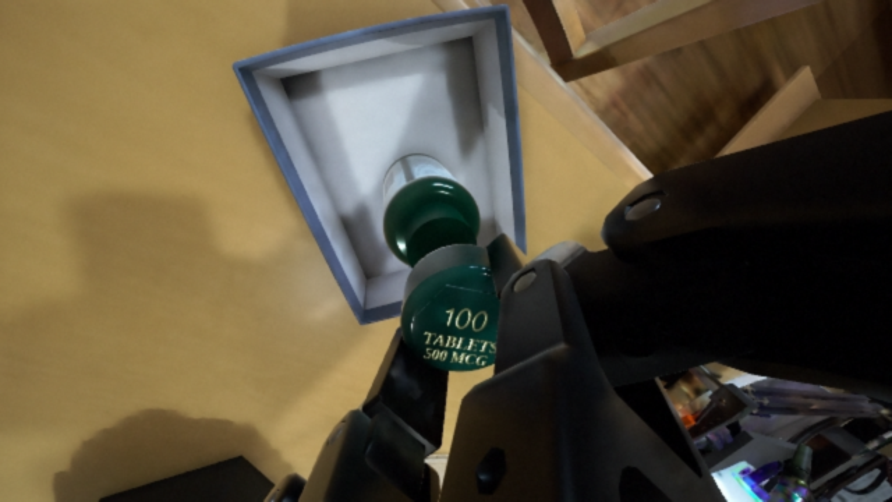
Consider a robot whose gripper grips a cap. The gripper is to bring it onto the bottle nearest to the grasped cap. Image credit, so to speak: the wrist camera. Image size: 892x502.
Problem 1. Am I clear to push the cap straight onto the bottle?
Not yet. Tilt the cap's tail end 5.3° to the right and 5.6° away from the viewer, pivoting on its leading end. Shift the cap 4.1 mm toward the viewer. Then slide it straight on.
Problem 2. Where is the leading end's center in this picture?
[459, 293]
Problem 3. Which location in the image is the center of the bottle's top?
[442, 250]
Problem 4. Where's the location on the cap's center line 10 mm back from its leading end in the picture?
[463, 311]
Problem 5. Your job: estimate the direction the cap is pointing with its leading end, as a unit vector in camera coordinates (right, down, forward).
[-0.08, -0.41, 0.91]
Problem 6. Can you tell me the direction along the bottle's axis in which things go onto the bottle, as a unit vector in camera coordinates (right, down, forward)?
[-0.20, -0.46, 0.87]
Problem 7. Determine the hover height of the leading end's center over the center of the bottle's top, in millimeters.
26.2 mm
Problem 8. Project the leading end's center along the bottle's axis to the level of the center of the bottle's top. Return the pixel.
[445, 258]
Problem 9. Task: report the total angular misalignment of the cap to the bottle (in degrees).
7.7°
